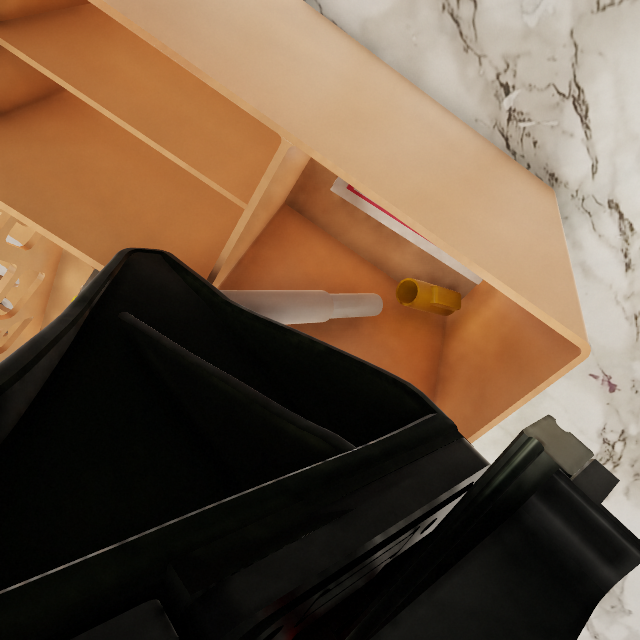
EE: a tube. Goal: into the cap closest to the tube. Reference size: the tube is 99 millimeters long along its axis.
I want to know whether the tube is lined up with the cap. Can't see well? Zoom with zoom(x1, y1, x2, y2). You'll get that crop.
zoom(270, 230, 430, 390)
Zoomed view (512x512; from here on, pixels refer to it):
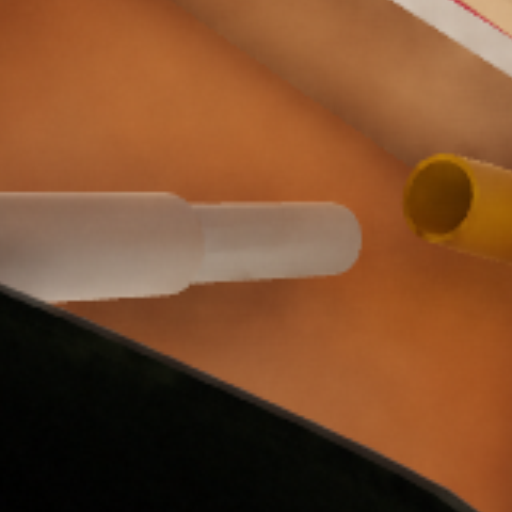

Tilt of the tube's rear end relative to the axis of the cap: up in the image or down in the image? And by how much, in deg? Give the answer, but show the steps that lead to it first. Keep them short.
Leading end at (332, 239)
30 mm back along its center line: (136, 244)
If it were straight, that would be at (143, 195)
The difference has a component of 49.1 px down in the image
At about 10.82 px/mm, that's 49.1 / 10.82 = 4.5 mm
Its rear end leans asin(4.5 / 30) = 9° that way, so its leading end points up in the image
So: down, 9°

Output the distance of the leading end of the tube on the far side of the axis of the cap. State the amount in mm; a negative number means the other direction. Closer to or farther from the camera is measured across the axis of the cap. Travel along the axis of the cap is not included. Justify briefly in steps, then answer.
Leading end at (332, 239), cap at (439, 197)
Gap along the axis ≈ 12.5 mm
Pushed straight in, it lands at (397, 254)
Its miss has a component of 25.9 px away from the camera
Scale that way ≈ 7.62 px/mm
Offset = 25.9 / 7.62 = 3.4 mm
So: 3.4

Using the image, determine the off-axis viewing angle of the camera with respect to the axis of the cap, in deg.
33°

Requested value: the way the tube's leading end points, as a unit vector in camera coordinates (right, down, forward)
[0.68, -0.04, 0.74]

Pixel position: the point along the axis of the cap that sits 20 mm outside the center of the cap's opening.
(333, 167)

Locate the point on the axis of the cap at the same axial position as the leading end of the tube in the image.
(375, 179)
